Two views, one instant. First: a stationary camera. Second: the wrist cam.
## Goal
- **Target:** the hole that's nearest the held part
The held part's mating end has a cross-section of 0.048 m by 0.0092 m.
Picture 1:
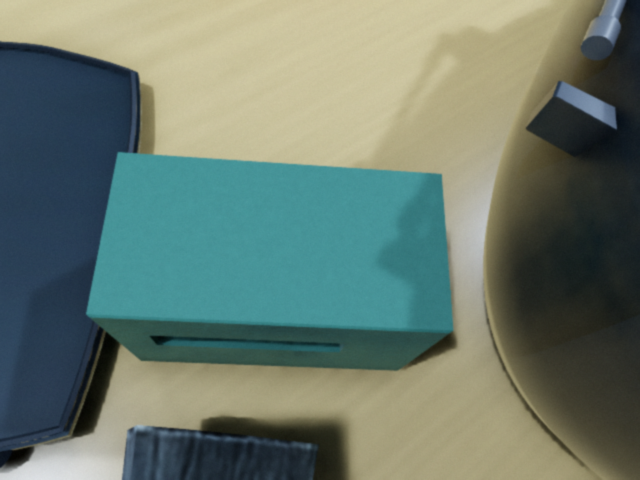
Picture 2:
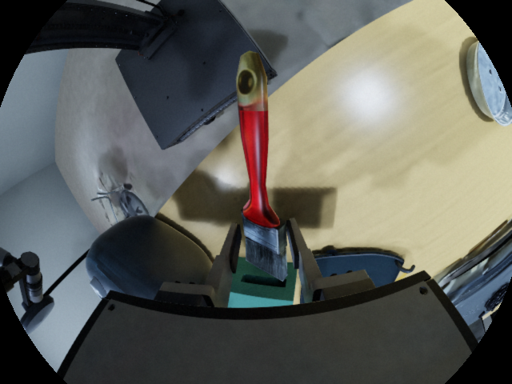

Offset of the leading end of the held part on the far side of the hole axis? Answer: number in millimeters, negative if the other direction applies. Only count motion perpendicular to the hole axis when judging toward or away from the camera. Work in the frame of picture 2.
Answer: -0.1
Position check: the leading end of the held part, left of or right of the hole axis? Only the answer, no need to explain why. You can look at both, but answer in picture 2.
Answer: right
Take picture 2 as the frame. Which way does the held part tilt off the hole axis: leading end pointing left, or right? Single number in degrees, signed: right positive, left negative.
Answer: 1
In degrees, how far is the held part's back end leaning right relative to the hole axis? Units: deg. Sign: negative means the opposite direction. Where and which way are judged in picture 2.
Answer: -1
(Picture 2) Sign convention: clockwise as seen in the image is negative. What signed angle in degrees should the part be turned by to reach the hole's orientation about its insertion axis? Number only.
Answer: 25
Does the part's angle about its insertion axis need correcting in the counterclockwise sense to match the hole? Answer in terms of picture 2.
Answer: Yes.
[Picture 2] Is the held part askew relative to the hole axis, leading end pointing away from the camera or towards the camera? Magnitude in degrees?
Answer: away, 5°
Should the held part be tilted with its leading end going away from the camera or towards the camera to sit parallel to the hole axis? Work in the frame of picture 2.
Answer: towards
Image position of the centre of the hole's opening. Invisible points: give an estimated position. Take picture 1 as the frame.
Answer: (249, 344)
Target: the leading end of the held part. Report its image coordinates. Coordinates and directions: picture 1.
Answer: (228, 436)
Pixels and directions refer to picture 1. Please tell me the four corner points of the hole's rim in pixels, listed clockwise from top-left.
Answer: (148, 335), (345, 343), (339, 352), (157, 345)
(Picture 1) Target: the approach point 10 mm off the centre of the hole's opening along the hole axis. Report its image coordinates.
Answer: (246, 382)
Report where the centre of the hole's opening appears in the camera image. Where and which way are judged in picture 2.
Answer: (263, 280)
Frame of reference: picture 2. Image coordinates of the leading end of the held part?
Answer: (265, 267)
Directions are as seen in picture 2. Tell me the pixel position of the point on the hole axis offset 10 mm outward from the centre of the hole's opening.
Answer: (263, 275)
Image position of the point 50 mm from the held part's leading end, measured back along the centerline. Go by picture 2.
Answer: (262, 234)
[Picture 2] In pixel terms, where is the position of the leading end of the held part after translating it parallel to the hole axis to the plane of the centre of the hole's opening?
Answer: (266, 280)
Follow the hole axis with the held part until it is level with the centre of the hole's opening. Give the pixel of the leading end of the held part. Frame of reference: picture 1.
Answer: (236, 344)
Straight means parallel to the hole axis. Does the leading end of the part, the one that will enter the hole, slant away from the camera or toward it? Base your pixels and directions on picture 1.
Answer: away
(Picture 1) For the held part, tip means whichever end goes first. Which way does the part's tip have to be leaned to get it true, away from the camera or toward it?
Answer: Toward
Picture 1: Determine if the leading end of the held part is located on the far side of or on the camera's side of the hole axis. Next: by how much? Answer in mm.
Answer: far side, 1.1 mm
